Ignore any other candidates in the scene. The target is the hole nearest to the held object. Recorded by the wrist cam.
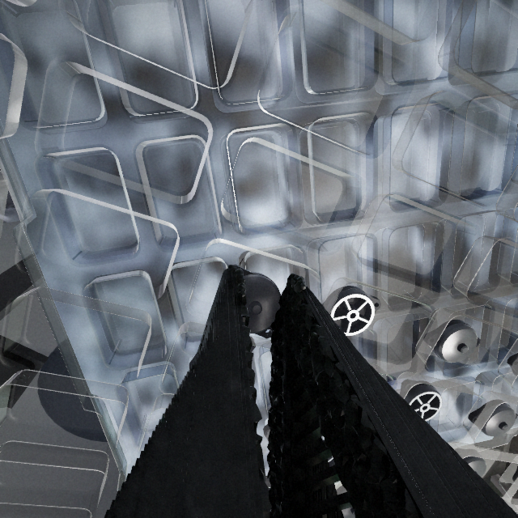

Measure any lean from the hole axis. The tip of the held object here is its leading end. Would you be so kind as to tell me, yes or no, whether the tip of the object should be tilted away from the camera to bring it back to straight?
No
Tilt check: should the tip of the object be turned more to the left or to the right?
right
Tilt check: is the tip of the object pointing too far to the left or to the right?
left
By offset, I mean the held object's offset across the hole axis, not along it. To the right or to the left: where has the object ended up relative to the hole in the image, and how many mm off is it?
To the left, 3 mm
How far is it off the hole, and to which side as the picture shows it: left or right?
3 mm to the left
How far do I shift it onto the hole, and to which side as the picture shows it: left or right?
3 mm to the right
